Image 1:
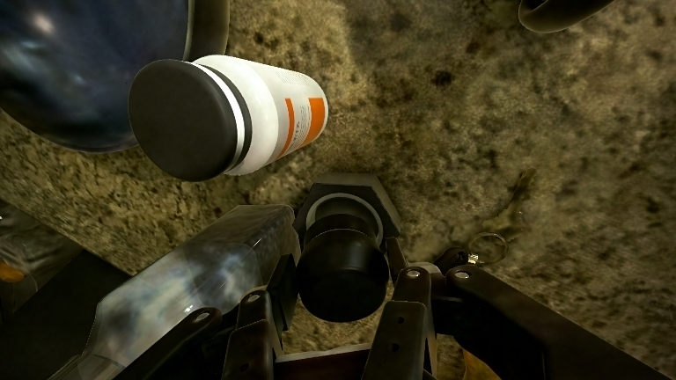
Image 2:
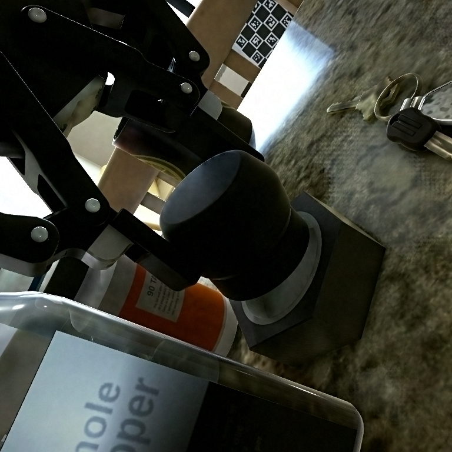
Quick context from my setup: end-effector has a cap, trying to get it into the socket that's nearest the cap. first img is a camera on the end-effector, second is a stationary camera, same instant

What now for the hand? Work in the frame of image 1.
Tilt the cap's back end 18 degrees left and 4 degrees towards the camera, pivoting on its leading end. Shift the cap 1.4 mm left and 3.0 mm towards the camera. Then push it straight in.

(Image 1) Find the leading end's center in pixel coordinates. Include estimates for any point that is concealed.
(339, 242)

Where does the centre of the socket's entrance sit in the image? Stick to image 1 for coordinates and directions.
(343, 229)

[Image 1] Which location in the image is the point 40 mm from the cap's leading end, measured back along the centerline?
(343, 295)

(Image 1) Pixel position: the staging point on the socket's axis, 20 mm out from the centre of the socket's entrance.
(336, 245)

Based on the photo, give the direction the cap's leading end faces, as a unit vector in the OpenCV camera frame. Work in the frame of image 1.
[-0.04, -0.50, 0.86]

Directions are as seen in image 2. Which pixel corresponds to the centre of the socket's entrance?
(277, 265)

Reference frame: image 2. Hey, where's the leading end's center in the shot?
(261, 255)

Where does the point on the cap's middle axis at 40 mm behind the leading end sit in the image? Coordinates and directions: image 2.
(203, 191)

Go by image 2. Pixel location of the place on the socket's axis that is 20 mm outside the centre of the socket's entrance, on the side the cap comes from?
(242, 247)

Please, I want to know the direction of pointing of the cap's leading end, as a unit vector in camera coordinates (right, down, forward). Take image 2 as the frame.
[0.60, 0.65, 0.46]

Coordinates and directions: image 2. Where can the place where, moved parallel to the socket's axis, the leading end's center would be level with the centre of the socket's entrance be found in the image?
(281, 265)

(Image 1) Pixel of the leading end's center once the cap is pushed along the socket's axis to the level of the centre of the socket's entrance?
(343, 233)

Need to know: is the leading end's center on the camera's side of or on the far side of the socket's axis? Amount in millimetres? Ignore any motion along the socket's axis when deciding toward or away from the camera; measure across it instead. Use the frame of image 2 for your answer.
Camera's side, 3.2 mm

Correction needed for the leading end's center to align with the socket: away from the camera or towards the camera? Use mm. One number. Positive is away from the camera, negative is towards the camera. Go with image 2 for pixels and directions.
3.2
